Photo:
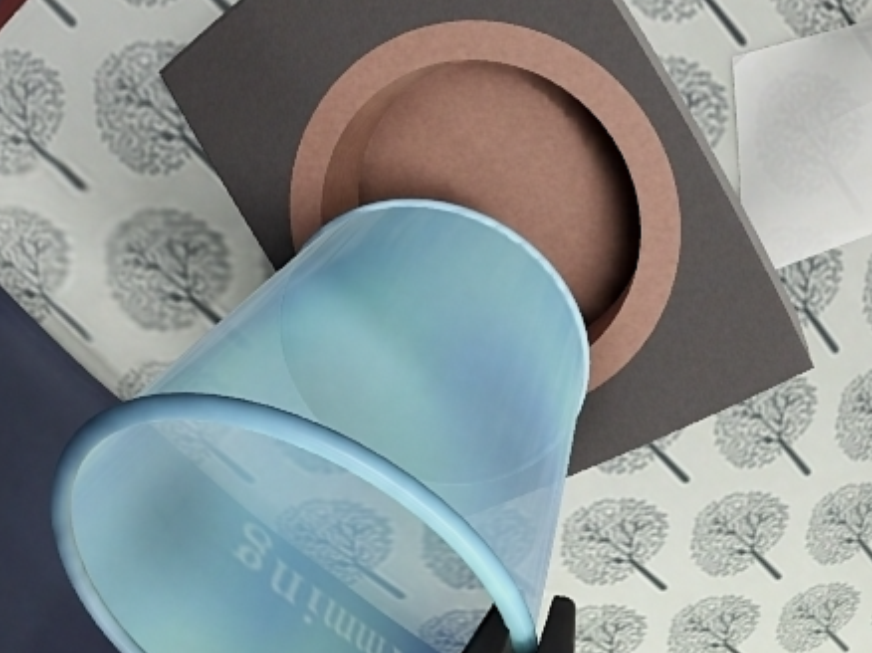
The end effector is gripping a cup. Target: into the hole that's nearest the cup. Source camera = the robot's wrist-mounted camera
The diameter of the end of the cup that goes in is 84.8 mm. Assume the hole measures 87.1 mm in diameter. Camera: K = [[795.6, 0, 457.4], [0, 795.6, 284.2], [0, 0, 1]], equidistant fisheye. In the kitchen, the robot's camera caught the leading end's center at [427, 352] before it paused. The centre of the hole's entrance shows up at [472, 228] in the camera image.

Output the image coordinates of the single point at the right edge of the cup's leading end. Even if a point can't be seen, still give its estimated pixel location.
[589, 366]
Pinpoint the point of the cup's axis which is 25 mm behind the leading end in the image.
[398, 402]
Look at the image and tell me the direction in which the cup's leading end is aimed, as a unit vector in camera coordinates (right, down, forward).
[0.24, -0.40, 0.88]
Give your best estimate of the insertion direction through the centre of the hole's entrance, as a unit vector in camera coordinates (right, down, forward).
[0.29, -0.29, 0.91]
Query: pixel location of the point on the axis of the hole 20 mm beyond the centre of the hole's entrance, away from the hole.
[448, 247]
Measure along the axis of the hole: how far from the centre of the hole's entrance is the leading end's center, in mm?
11.3 mm
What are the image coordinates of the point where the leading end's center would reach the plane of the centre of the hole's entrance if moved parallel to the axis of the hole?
[441, 337]
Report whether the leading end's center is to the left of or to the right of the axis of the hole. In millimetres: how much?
8.7 mm left
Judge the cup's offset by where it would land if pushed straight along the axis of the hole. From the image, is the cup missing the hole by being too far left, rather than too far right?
Yes
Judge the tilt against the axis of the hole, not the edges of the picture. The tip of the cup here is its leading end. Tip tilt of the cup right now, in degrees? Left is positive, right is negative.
+3.0°
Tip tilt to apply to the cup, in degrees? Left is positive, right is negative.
-3.0°
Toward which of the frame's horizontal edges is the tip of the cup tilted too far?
Toward the top edge
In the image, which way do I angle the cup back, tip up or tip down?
Tip down
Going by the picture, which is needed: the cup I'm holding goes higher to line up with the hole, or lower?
higher
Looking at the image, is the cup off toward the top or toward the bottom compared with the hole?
It's off toward the bottom of the image.
